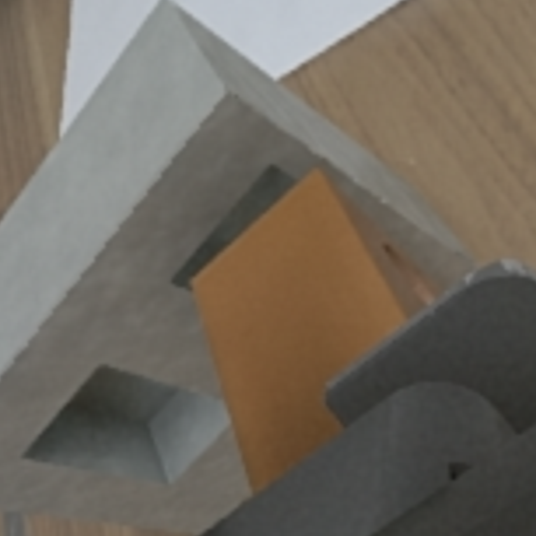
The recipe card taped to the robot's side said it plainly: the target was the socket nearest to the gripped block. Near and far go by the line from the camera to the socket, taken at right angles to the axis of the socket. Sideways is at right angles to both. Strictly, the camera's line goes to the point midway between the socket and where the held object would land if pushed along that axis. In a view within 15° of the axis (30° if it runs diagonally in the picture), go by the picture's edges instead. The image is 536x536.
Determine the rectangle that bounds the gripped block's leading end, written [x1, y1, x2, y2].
[188, 162, 442, 381]
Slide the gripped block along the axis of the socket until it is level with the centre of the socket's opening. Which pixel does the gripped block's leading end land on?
(291, 233)
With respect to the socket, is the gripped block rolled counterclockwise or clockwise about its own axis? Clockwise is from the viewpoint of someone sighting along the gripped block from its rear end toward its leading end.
clockwise
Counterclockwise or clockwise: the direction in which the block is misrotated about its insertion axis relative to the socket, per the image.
clockwise
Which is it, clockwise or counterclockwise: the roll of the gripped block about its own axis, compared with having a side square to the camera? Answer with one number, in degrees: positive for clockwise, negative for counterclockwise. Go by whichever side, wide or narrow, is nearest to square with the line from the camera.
-18
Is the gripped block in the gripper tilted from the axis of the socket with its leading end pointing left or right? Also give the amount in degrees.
right, 4 degrees
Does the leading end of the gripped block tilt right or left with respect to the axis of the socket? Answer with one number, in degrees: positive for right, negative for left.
4
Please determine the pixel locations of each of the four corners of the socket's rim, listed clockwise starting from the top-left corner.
(270, 162), (401, 247), (309, 342), (168, 282)
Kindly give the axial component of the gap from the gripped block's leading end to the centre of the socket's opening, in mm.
20.4 mm
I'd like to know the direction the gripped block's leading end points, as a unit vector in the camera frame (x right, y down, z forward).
[-0.30, -0.66, 0.69]
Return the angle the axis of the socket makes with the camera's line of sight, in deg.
46 degrees
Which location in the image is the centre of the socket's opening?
(292, 263)
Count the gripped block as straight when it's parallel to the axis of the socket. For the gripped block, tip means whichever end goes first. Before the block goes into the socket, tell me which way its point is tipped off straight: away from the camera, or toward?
Away
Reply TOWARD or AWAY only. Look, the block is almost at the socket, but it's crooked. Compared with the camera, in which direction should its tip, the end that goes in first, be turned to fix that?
TOWARD
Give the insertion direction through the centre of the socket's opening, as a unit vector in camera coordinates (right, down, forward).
[-0.41, -0.70, 0.58]
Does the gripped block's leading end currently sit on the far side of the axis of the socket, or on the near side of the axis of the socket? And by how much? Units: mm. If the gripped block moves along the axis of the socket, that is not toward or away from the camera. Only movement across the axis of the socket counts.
near side, 9.4 mm
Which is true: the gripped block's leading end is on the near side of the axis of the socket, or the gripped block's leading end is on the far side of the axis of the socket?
near side
